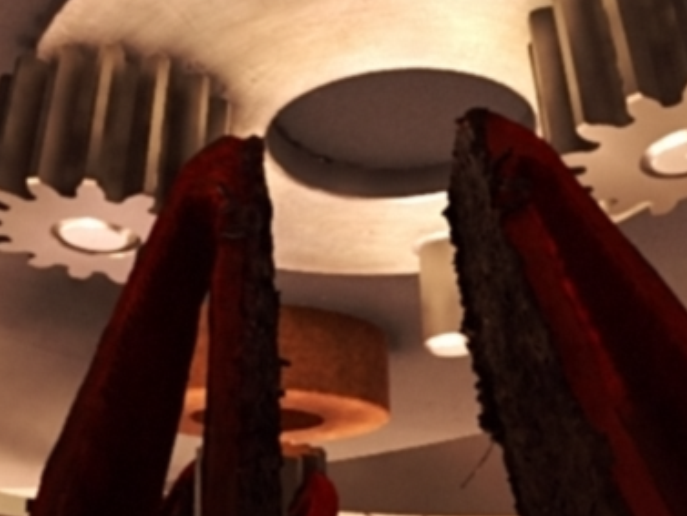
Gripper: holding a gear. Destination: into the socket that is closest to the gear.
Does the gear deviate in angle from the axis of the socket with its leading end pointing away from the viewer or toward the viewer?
Toward

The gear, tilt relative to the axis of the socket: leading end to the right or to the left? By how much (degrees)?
0.6 degrees left

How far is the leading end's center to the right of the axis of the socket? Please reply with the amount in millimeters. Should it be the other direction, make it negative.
1.8

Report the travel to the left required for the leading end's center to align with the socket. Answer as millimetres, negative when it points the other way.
1.8

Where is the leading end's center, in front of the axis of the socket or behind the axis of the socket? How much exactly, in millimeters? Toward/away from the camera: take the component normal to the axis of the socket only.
Unclear from this view: somewhere between 2.0 mm in front and 11.0 mm behind. A closer look or another angle would help.

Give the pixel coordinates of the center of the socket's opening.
x=256, y=420

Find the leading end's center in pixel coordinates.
x=261, y=448

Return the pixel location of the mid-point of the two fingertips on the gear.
x=273, y=468

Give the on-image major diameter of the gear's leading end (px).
130

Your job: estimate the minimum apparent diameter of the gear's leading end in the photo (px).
18

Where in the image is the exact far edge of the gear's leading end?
x=261, y=440

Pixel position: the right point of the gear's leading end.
x=326, y=449

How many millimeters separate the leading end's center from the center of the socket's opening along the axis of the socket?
9.6 mm

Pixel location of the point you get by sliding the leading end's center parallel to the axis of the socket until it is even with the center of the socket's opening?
x=262, y=421
